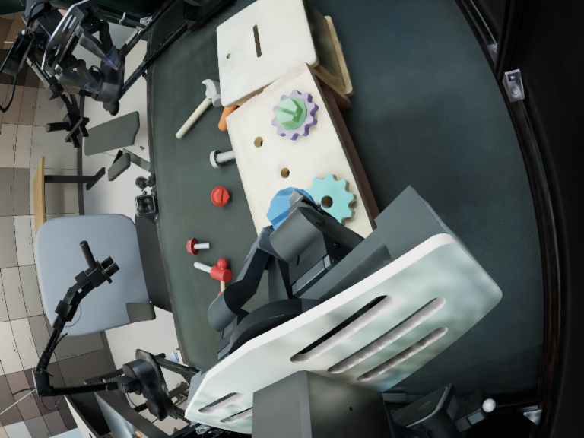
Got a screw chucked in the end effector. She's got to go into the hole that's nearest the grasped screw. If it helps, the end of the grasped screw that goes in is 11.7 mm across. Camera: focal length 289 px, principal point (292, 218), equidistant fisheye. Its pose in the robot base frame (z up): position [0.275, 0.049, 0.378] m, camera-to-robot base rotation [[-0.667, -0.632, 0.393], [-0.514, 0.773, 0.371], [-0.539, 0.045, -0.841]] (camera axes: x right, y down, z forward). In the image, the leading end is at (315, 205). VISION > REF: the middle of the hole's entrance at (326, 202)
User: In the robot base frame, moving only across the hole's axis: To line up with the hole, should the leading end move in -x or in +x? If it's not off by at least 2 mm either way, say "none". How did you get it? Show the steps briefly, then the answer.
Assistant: Move down in the image ≈ -3.2 mm, along [-0.61, 0.79, 0.00]
Move away from the camera ≈ 4.5 mm, along [0.79, 0.61, 0.00]
x: -3.2 × -0.61 + 4.5 × 0.79 = 5.5 mm
Answer: +x

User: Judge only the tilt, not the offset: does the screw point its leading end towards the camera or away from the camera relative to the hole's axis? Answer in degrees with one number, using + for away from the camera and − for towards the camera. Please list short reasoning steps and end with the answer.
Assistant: If it were straight, the screw would be seen about 28° from end-on
It's seen about 21° from end-on
Its back end leans 28 - 21 = 7° towards the camera, so its leading end points away from the camera
Answer: 7

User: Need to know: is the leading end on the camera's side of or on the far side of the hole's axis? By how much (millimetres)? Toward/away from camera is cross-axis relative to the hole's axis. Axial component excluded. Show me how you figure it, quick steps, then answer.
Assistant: Leading end at (315, 205), hole at (326, 202)
Gap along the axis ≈ 31.6 mm
Pushed straight in, it lands at (331, 205)
Its miss has a component of 4.4 px towards the camera
Scale that way ≈ 0.98 px/mm
Offset = 4.4 / 0.98 = 4.5 mm
Answer: 4.5 mm to the camera's side

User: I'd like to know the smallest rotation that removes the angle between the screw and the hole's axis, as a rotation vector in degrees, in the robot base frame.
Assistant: [-1, 10, 0]

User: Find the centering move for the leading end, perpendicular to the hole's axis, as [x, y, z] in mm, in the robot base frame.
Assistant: [5.5, 0.2, 0.0]

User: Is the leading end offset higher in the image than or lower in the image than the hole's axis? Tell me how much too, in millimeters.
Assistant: 3.2 mm lower

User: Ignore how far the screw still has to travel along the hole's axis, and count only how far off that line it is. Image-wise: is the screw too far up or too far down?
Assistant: Too far down

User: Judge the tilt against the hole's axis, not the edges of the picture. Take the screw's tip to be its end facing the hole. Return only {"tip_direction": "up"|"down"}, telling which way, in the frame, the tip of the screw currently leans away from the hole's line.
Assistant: {"tip_direction": "up"}

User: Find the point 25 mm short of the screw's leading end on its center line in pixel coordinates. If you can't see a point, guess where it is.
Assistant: (303, 209)

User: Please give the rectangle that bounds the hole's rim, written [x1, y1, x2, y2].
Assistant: [321, 195, 332, 208]

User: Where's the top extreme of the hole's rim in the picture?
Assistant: (326, 195)

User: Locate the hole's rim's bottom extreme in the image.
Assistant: (326, 208)

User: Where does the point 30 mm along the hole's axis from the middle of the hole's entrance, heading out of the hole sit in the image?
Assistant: (311, 202)

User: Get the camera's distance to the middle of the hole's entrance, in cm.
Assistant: 26.7 cm

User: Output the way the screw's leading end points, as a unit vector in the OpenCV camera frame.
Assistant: [0.41, -0.14, 0.90]

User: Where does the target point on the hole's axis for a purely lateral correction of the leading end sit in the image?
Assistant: (310, 201)

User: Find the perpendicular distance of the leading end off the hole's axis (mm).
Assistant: 5.5

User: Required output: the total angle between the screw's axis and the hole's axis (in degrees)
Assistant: 10
